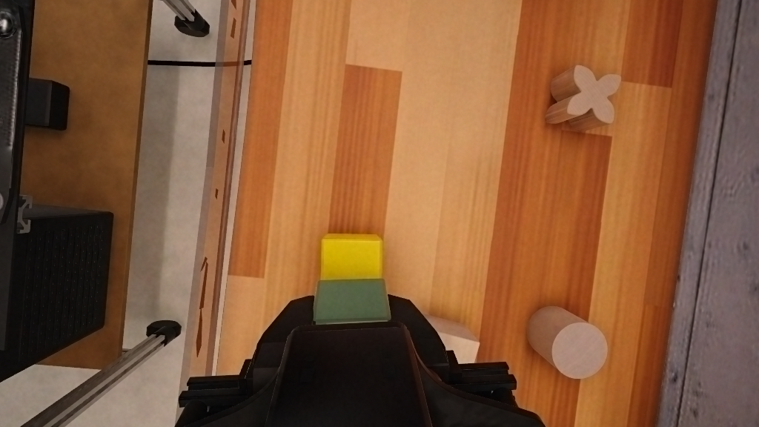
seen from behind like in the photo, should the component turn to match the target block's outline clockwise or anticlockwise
clockwise
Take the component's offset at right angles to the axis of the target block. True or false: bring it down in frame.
False
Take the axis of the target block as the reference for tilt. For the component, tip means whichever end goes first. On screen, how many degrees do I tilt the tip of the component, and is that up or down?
20°, down
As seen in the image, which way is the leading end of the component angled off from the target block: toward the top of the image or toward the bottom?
top
